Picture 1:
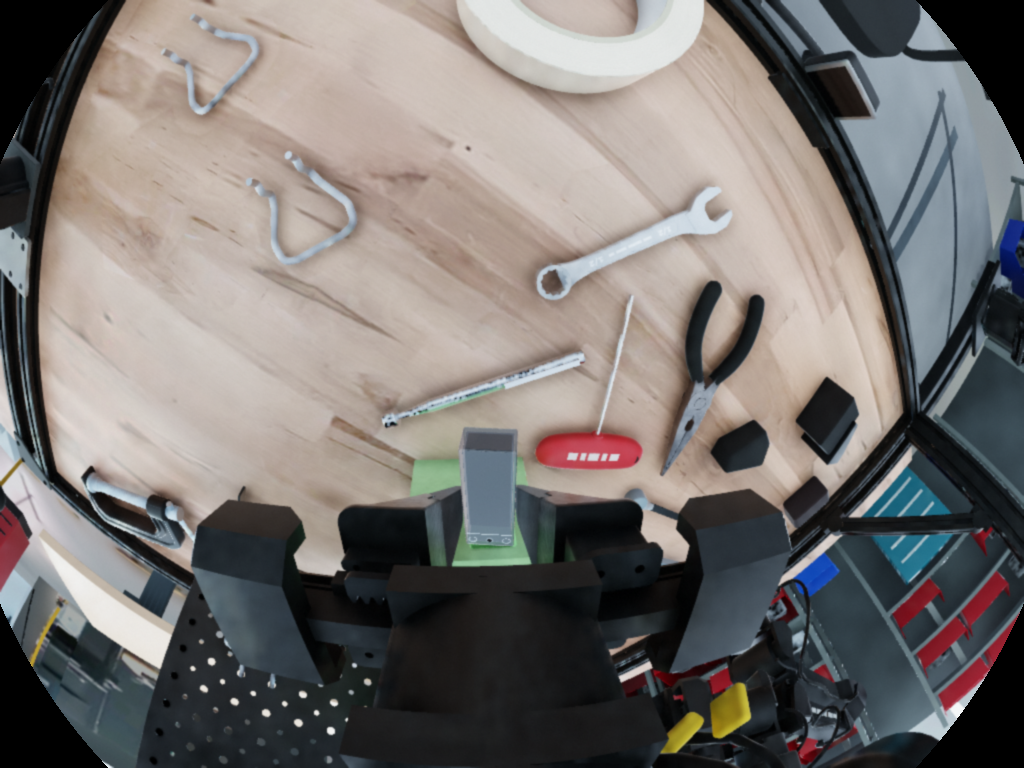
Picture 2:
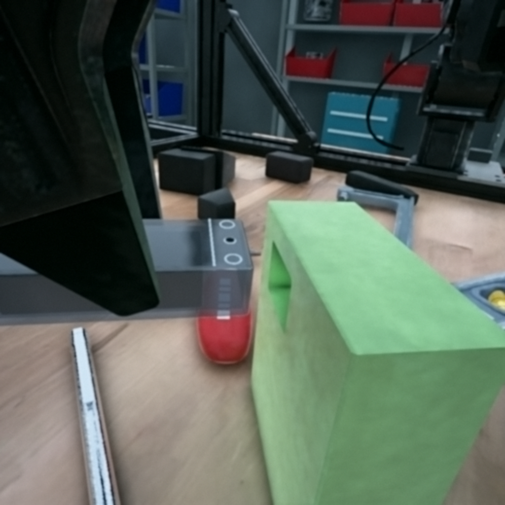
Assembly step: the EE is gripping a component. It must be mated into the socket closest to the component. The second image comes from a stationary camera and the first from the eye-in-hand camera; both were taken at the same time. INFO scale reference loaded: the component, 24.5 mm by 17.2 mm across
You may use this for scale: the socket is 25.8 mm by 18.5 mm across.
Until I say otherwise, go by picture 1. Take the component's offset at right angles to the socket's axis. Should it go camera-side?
No.
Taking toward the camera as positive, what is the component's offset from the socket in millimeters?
7.4 mm
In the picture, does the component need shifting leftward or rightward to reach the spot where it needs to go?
It needs shifting rightward.
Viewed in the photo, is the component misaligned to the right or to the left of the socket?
Left
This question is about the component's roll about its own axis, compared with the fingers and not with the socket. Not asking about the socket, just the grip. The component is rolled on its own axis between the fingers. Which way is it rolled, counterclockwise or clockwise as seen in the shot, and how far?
Clockwise, 6°
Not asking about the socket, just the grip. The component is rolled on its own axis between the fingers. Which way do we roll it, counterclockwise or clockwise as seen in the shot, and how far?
Counterclockwise, 6°
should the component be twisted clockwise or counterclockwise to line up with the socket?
counterclockwise
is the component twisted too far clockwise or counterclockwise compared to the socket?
clockwise
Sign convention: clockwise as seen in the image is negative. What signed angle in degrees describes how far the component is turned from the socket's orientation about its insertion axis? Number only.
-8
